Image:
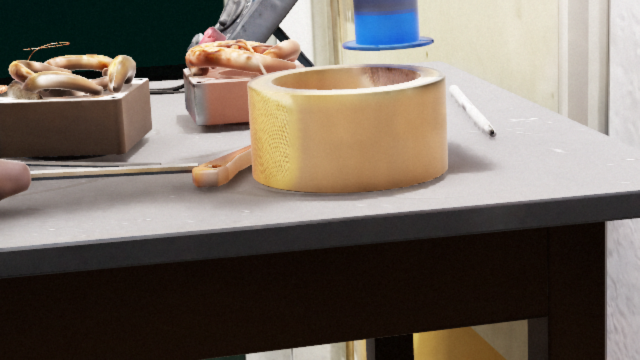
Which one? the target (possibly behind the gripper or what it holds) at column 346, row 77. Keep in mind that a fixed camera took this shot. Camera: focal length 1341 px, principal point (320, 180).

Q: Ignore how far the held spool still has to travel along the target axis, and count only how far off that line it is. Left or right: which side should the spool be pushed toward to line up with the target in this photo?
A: left
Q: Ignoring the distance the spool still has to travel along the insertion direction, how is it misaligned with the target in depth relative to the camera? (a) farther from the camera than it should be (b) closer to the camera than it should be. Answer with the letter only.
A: a
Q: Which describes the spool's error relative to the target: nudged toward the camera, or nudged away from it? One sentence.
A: It's nudged away from the camera.
